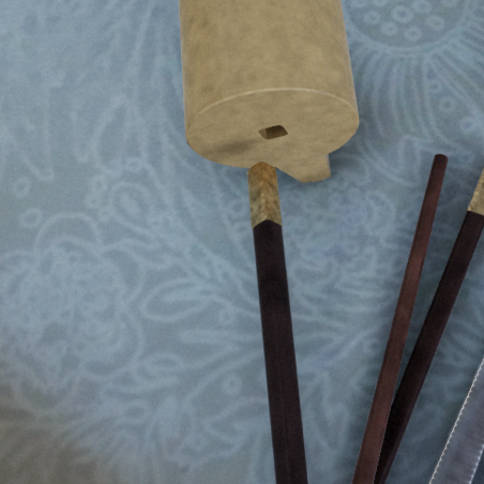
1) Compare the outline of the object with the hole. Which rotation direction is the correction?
Clockwise
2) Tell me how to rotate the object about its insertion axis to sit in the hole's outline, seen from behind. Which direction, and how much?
Clockwise, 24 degrees
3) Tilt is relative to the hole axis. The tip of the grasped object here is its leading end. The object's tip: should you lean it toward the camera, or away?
toward
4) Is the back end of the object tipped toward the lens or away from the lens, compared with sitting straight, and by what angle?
Toward the lens, 15°
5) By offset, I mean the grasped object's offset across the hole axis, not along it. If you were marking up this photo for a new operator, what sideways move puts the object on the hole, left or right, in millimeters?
Right, 4.6 mm
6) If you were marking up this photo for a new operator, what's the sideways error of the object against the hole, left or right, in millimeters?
Left, 4.6 mm
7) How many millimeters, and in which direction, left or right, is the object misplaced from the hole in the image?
4.6 mm, left
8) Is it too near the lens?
No
